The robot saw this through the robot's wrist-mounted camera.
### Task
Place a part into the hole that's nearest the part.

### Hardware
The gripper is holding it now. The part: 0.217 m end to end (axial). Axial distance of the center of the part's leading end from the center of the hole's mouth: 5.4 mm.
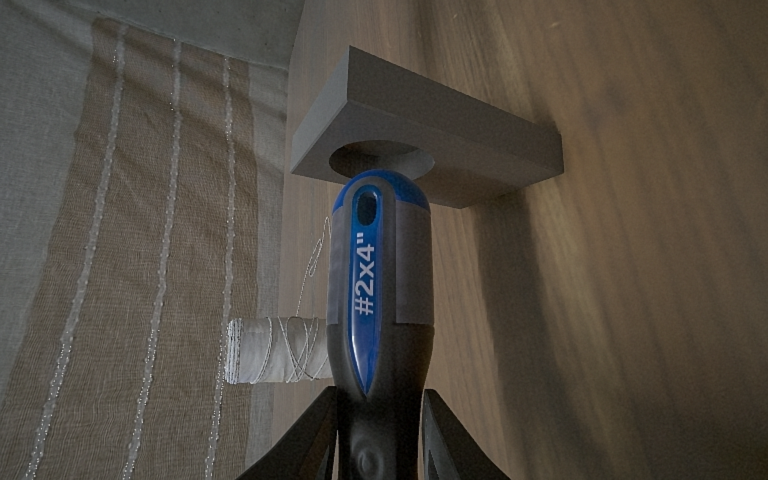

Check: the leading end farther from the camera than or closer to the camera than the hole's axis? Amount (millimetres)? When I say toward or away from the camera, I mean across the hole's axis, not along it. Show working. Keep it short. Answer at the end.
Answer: Leading end at (381, 176), hole at (381, 165)
Gap along the axis ≈ 5.4 mm
Pushed straight in, it lands at (382, 162)
Its miss has a component of 2.3 px closer to the camera
Scale that way ≈ 1.13 px/mm
Offset = 2.3 / 1.13 = 2.0 mm
=> closer, 2.0 mm

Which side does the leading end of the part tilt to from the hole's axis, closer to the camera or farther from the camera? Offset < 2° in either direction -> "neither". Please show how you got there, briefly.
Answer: If it were straight, the part would be seen about 68° from end-on
It's seen about 62° from end-on
Its back end leans 68 - 62 = 6° closer to the camera, so its leading end points farther from the camera
=> farther

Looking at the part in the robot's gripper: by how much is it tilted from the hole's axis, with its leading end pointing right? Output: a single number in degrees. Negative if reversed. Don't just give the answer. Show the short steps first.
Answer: Leading end at (381, 176)
50 mm back along its center line: (379, 318)
If it were straight, that would be at (377, 319)
The difference has a component of 2.3 px right
At about 3.09 px/mm, that's 2.3 / 3.09 = 0.7 mm
Its back end leans asin(0.7 / 50) = 1° that way, so its leading end points left
=> -1

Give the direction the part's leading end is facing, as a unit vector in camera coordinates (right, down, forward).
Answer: [0.01, -0.95, 0.31]
